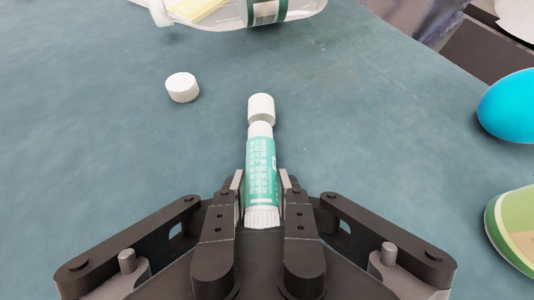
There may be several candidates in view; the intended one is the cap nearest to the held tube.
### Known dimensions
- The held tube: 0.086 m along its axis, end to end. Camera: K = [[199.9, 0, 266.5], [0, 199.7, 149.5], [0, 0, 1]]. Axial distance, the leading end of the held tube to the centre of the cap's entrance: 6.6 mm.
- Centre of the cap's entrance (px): [261, 122]
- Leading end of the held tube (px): [260, 126]
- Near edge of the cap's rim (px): [261, 114]
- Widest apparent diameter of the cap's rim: 24 px
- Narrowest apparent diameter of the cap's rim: 15 px
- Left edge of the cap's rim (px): [249, 122]
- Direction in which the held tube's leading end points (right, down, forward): [-0.03, -0.88, 0.47]
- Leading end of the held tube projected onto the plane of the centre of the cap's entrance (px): [260, 120]
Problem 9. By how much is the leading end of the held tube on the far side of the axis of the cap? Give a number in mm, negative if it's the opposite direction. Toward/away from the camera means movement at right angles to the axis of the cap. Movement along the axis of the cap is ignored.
-2.0
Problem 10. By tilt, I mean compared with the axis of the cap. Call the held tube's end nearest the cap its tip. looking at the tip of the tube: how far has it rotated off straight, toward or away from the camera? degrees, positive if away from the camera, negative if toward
-2°
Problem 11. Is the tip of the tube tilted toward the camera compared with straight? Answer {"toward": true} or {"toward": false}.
{"toward": true}
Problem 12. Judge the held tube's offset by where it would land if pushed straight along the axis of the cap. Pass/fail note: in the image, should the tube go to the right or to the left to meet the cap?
To the right
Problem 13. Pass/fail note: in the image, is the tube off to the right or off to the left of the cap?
Off to the left
